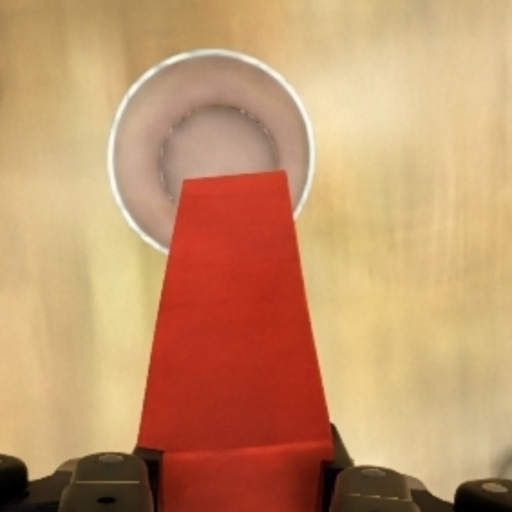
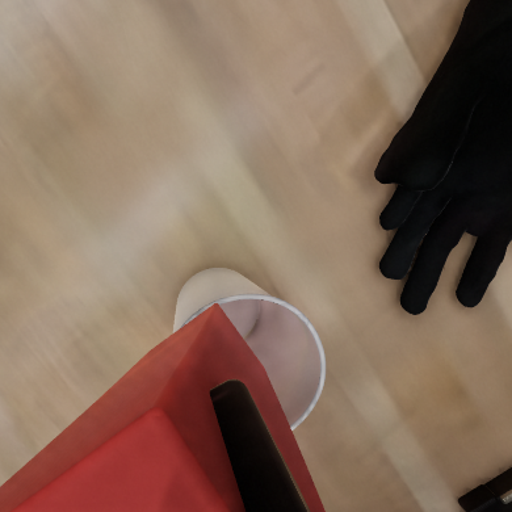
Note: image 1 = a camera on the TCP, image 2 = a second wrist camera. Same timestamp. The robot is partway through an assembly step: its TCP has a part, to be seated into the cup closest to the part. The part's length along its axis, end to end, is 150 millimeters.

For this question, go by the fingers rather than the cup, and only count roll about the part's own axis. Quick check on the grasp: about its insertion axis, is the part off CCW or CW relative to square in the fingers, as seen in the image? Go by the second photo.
CCW
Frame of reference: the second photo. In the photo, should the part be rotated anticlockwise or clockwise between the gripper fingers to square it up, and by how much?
It should be rotated 8° clockwise between the fingers.
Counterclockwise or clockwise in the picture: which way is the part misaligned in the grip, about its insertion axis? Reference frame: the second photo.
counterclockwise
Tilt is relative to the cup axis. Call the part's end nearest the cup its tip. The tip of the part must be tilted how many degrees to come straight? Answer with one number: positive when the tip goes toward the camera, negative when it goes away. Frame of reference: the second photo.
+20°
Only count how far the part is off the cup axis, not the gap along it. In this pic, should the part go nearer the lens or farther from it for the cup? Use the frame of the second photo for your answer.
Farther
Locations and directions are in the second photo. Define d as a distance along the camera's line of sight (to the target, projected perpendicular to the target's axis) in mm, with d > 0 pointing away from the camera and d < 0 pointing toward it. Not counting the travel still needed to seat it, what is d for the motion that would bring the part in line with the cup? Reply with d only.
20
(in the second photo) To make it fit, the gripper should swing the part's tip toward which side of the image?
Left
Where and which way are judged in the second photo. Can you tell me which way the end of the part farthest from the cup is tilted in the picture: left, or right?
Left
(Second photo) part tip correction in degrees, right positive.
-4
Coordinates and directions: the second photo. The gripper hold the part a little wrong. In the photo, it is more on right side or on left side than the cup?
Left side
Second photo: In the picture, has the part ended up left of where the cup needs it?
Yes
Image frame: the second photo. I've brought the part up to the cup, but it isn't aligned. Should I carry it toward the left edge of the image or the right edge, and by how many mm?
The right edge, 15 mm
